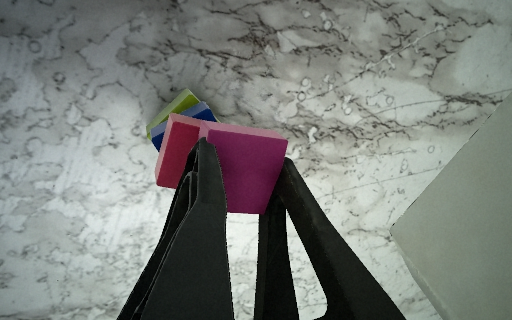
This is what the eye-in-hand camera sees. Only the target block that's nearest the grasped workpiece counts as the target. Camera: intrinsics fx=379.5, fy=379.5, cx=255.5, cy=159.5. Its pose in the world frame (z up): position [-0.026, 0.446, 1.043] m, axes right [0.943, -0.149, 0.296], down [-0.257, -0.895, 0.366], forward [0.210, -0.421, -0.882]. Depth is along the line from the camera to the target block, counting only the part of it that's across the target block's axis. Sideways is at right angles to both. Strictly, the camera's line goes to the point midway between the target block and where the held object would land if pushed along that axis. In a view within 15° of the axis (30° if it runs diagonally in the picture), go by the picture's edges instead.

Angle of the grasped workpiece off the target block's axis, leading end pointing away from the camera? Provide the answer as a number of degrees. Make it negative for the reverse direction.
2
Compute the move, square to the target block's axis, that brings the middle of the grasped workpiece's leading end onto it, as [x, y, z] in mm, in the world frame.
[-10.8, -3.6, 0.0]
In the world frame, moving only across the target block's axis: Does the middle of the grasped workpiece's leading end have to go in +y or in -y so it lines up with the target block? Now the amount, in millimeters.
-y, 3.6 mm
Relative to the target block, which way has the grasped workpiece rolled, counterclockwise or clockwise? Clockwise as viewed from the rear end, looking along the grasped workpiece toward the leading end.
Counterclockwise
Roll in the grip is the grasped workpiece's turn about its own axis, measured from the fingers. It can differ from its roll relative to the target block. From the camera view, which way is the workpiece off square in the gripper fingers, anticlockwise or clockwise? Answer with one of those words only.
anticlockwise
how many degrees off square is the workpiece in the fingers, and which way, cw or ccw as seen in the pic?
7° ccw
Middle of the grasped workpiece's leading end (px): [231, 162]
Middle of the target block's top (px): [199, 161]
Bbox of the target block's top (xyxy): [155, 120, 243, 198]
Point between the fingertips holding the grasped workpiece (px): [241, 156]
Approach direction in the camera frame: [-0.30, -0.37, 0.88]
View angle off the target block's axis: 24°
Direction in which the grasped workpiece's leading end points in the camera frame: [-0.32, -0.32, 0.89]
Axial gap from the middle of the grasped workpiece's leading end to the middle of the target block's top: 16.6 mm
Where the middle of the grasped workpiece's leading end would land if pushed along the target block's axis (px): [222, 148]
